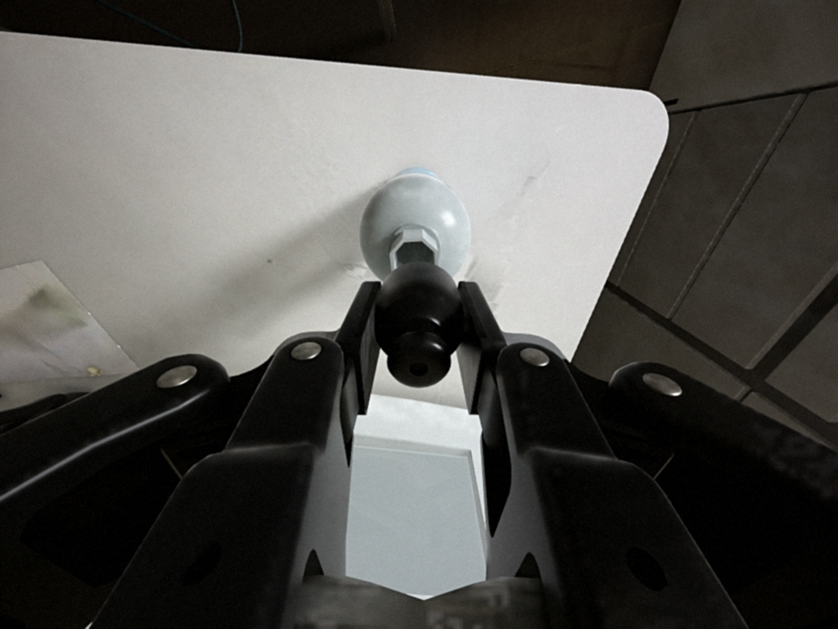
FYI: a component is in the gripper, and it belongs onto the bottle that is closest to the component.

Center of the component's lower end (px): (419, 298)
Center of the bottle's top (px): (414, 262)
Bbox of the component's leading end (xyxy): [380, 260, 458, 330]
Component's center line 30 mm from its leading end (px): (419, 351)
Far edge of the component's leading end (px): (418, 330)
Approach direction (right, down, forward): [-0.01, -0.51, 0.86]
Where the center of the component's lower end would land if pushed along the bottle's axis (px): (418, 268)
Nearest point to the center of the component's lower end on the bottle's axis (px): (413, 290)
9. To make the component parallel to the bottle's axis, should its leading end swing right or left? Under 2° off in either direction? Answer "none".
none
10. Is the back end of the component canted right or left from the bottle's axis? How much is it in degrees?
0°
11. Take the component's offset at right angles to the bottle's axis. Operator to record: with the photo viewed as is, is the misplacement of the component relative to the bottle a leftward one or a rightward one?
Rightward
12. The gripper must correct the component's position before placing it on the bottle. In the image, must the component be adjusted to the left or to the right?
To the left
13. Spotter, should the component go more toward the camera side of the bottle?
Yes
